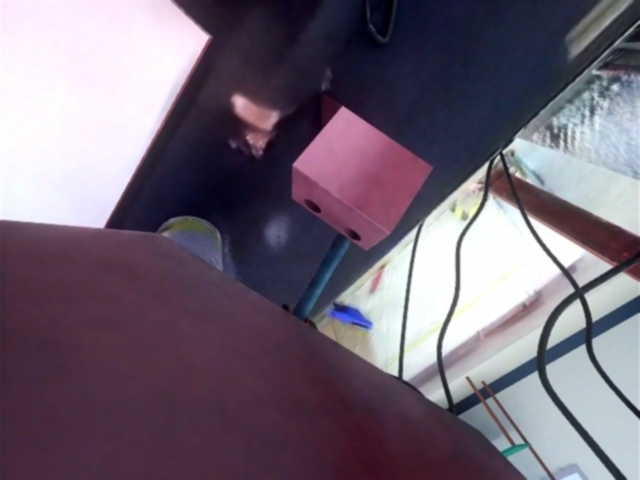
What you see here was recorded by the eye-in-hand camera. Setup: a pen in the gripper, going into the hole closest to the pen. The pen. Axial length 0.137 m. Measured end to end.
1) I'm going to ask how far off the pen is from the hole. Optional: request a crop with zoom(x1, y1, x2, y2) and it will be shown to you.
zoom(290, 210, 390, 310)
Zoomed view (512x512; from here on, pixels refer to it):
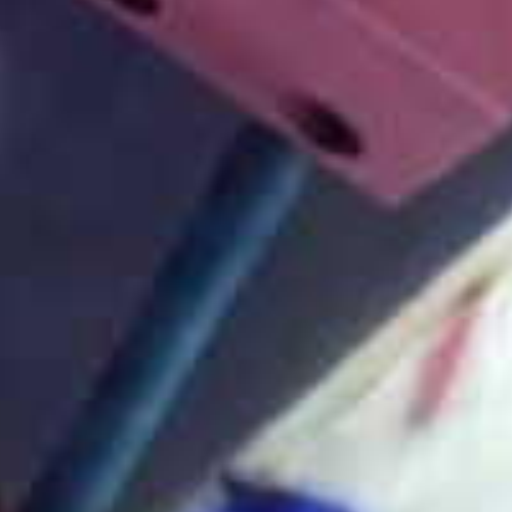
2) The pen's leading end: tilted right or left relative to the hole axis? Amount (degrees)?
4° left
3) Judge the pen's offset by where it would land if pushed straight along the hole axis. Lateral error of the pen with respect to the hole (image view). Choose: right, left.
Left
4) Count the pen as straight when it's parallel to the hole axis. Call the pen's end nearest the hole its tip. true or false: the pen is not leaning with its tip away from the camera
false
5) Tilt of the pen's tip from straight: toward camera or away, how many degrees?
Away, 5°
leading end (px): [278, 140]
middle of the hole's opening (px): [317, 123]
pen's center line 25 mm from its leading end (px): [191, 289]
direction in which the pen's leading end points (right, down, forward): [0.50, -0.79, 0.35]
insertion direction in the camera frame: [0.57, -0.78, 0.26]
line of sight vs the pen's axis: 66°
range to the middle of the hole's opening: 18.7 cm
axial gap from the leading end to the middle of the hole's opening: 5.4 mm
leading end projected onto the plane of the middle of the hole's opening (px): [299, 111]
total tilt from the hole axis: 7°
